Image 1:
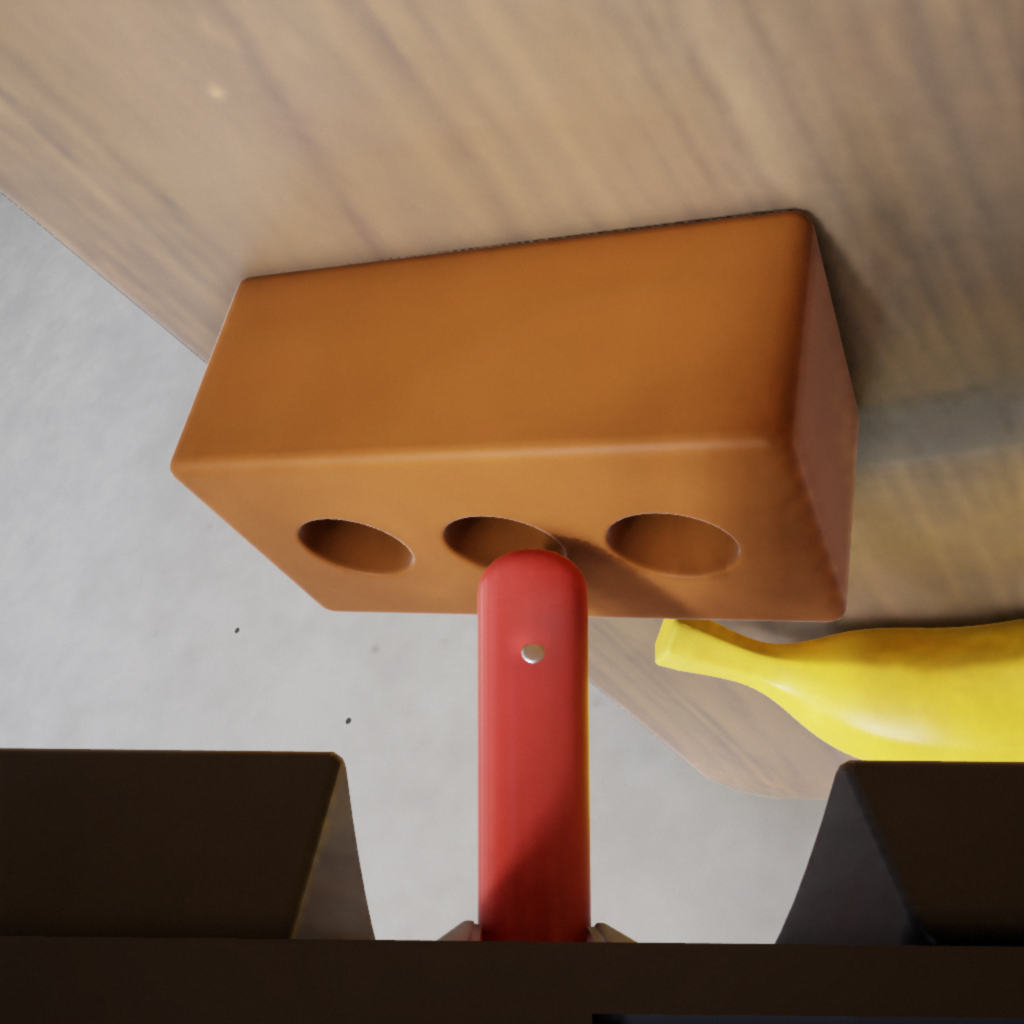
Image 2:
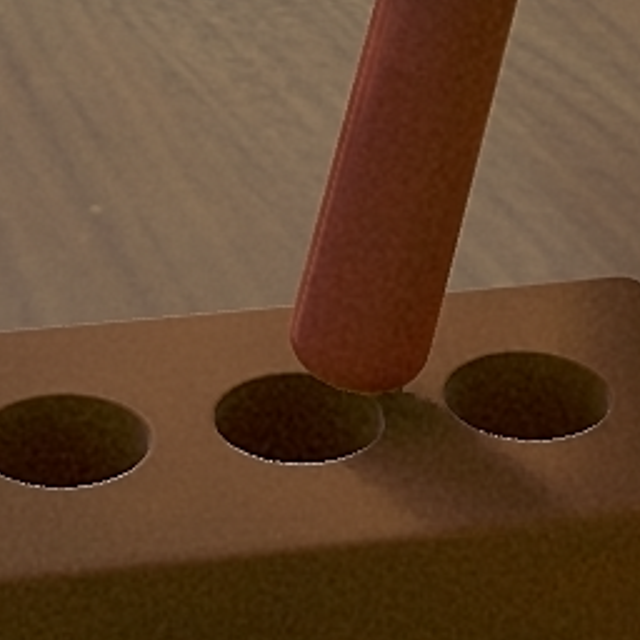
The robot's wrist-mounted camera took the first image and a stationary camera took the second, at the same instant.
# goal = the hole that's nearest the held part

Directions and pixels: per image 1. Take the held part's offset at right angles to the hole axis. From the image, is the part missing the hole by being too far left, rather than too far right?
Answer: No
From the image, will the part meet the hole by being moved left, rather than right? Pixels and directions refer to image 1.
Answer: Yes
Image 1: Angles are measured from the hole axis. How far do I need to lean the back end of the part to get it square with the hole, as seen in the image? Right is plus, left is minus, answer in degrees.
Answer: -10°
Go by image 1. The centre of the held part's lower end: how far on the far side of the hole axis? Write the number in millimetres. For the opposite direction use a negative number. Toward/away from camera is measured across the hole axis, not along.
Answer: -5.4
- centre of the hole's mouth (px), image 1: (504, 547)
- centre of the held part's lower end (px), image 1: (532, 557)
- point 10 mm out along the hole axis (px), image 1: (492, 603)
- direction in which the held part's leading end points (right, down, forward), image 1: [0.00, -0.88, 0.48]
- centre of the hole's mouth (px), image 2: (299, 417)
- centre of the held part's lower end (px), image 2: (349, 376)
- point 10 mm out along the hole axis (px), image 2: (302, 344)
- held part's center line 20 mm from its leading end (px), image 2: (386, 234)
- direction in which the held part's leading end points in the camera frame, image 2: [-0.24, 0.83, 0.50]
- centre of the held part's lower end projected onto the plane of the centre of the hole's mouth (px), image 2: (348, 400)
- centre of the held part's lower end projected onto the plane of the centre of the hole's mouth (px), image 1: (536, 538)
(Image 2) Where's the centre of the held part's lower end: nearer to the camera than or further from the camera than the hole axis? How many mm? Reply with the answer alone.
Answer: 4.2 mm further
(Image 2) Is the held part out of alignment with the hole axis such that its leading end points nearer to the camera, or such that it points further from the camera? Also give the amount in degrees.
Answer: 1 degree further
